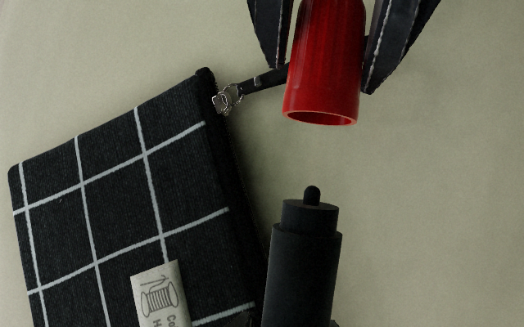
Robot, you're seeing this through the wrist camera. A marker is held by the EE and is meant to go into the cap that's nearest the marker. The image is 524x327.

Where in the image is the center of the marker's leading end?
[313, 185]
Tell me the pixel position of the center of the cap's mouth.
[319, 118]
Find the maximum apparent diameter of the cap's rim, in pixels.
65 px
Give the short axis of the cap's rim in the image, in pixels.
11 px
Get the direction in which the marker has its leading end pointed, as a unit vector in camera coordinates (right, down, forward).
[0.12, -0.99, -0.09]
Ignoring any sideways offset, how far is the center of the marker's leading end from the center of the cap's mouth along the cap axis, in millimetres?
16.9 mm
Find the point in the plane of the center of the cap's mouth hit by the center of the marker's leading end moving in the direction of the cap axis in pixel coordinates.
[320, 123]
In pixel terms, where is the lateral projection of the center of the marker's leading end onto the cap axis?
[311, 183]
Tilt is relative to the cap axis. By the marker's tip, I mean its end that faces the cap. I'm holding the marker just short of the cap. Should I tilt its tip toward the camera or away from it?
Away from the camera.
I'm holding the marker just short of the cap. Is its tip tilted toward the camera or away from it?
Toward the camera.
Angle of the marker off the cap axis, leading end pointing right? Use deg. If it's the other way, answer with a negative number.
0
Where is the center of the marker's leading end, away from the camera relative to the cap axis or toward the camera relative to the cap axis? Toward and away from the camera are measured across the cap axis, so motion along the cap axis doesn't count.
away
